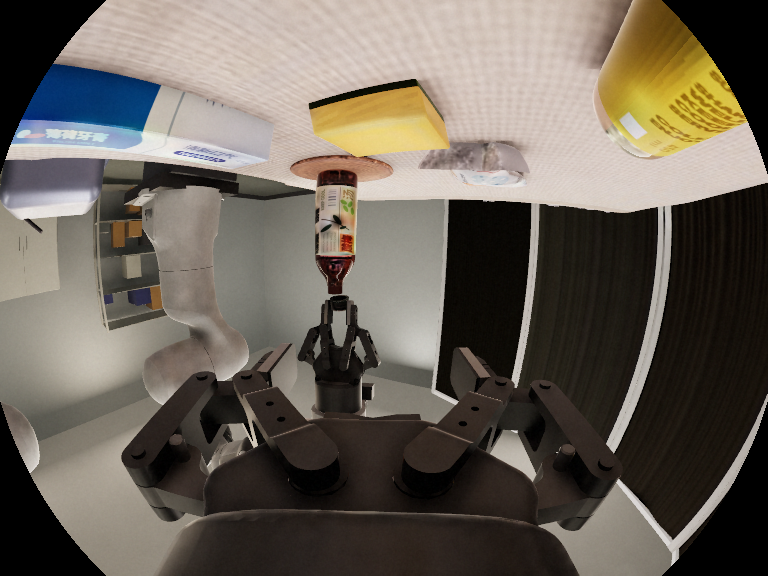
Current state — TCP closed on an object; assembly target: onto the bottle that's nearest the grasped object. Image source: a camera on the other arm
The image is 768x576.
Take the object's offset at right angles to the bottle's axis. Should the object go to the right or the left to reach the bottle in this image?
The left
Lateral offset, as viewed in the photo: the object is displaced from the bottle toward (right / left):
Right
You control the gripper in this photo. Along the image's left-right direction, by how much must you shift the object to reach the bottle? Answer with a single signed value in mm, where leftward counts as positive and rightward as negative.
+6.7 mm
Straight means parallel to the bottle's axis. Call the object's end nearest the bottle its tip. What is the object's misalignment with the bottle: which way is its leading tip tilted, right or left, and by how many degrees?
Left, 5 degrees
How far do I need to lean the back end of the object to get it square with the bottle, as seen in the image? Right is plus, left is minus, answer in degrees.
-5°
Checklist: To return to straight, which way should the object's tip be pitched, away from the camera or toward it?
The tip should be pitched 7° away from the camera.
